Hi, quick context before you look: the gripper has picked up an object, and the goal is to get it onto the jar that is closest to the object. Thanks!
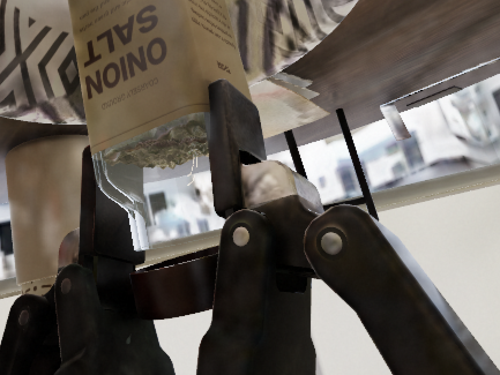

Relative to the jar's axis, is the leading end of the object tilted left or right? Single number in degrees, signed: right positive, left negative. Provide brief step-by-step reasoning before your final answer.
Leading end at (202, 253)
10 mm back along its center line: (211, 287)
If it were straight, that would be at (209, 288)
The difference has a component of 1.8 px right
At about 3.44 px/mm, that's 1.8 / 3.44 = 0.5 mm
Its back end leans asin(0.5 / 10) = 3° that way, so its leading end points left
=> -3

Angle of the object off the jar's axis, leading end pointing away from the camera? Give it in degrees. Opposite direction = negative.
-4
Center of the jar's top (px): (199, 236)
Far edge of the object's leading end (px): (201, 249)
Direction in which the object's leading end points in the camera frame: [-0.26, -0.94, 0.20]
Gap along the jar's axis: 4.7 mm
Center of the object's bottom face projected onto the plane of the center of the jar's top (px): (198, 237)
